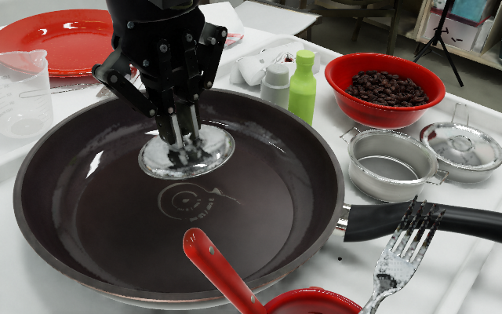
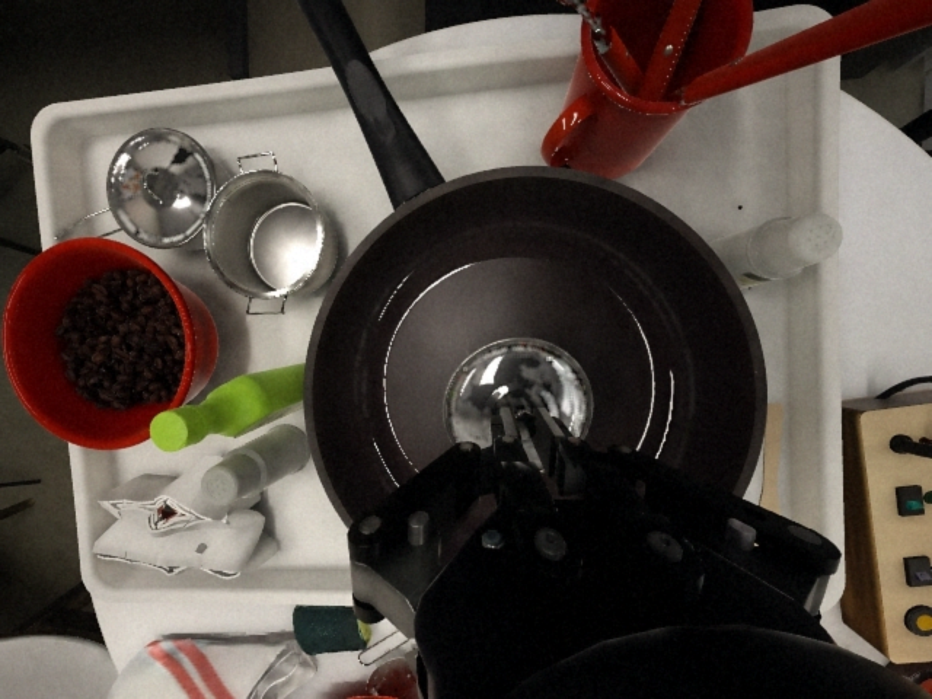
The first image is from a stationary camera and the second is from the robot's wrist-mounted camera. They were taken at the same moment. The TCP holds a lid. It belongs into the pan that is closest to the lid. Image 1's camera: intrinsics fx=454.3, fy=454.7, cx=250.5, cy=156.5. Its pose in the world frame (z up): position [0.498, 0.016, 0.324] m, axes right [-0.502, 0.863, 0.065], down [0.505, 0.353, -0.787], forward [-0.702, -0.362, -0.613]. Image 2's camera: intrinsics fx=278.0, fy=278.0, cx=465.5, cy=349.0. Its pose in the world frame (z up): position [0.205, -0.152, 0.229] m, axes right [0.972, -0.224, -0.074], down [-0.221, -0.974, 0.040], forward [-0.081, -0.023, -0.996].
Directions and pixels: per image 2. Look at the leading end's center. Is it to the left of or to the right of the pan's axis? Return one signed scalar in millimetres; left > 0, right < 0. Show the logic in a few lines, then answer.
Leading end at (517, 409), pan at (519, 400)
Gap along the axis ≈ 12.9 mm
Pushed straight in, it lands at (515, 405)
Its miss has a component of 4.6 px left
Scale that way ≈ 1.48 px/mm
Offset = 4.6 / 1.48 = 3.1 mm
Answer: 3.1
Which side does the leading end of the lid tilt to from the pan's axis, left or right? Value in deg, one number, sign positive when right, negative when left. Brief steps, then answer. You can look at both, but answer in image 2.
Leading end at (517, 409)
20 mm back along its center line: (523, 424)
If it were straight, that would be at (521, 419)
The difference has a component of 2.3 px right
At about 1.79 px/mm, that's 2.3 / 1.79 = 1.3 mm
Its tail end leans asin(1.3 / 20) = 4° that way, so its leading end points left
Answer: -4
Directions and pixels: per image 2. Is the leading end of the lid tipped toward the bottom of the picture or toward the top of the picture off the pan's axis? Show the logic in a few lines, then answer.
Leading end at (517, 409)
20 mm back along its center line: (523, 424)
If it were straight, that would be at (521, 419)
The difference has a component of 5.5 px toward the bottom of the picture
At about 1.74 px/mm, that's 5.5 / 1.74 = 3.2 mm
Its tail end leans asin(3.2 / 20) = 9° that way, so its leading end points toward the top of the picture
Answer: up
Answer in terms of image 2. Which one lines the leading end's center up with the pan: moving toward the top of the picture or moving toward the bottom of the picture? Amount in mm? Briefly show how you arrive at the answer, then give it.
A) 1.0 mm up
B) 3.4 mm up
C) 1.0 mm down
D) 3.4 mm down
Leading end at (517, 409), pan at (519, 400)
Gap along the axis ≈ 12.9 mm
Pushed straight in, it lands at (515, 405)
Its miss has a component of 4.9 px toward the bottom of the picture
Scale that way ≈ 1.45 px/mm
Offset = 4.9 / 1.45 = 3.4 mm
Answer: B
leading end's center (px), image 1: (187, 151)
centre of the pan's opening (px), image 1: (187, 164)
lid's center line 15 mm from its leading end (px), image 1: (184, 138)
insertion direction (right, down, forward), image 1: [-0.06, 0.79, 0.61]
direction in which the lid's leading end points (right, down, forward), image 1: [0.09, 0.82, 0.56]
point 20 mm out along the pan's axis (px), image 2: (523, 407)
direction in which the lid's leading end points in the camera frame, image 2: [0.01, -0.20, 0.98]
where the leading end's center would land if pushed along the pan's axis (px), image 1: (187, 161)
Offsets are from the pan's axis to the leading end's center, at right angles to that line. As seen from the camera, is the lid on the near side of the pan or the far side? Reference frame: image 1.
far
